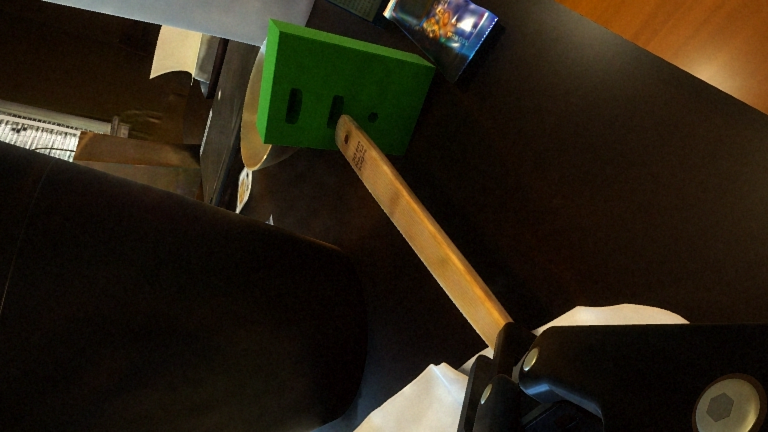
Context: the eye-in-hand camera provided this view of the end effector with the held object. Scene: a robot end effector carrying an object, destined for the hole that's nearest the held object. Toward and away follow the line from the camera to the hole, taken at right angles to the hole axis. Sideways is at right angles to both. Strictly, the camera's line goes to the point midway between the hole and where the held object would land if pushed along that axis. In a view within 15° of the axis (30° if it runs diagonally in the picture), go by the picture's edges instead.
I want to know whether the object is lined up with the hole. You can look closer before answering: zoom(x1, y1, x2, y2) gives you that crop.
zoom(280, 90, 410, 220)
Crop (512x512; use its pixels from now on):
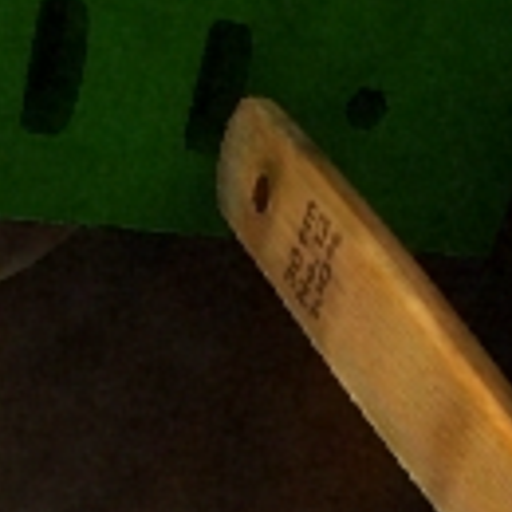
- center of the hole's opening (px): (220, 89)
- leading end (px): (239, 145)
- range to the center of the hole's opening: 26.8 cm
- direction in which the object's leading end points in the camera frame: [-0.41, -0.59, 0.70]
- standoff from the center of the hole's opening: 5.1 mm
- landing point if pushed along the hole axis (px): (230, 132)
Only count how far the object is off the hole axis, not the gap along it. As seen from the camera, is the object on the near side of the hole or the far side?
far
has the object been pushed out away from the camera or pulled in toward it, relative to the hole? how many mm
pushed out away from the camera, 8.0 mm
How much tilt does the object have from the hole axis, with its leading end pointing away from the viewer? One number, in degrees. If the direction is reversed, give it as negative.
+1
